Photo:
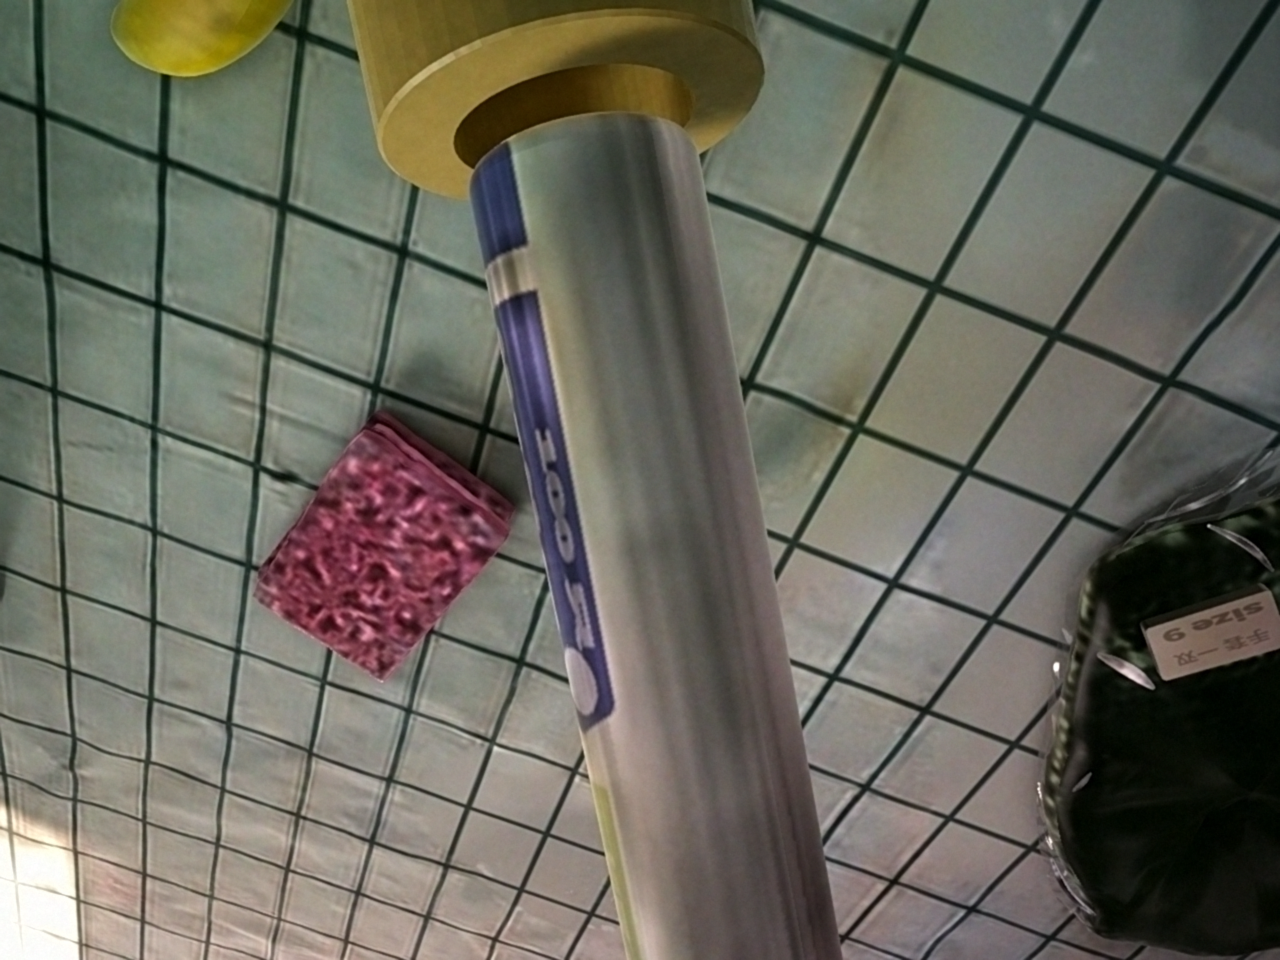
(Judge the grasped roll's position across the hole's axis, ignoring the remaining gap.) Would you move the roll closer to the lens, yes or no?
No
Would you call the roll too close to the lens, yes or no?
Yes
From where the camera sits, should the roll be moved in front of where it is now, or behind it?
behind
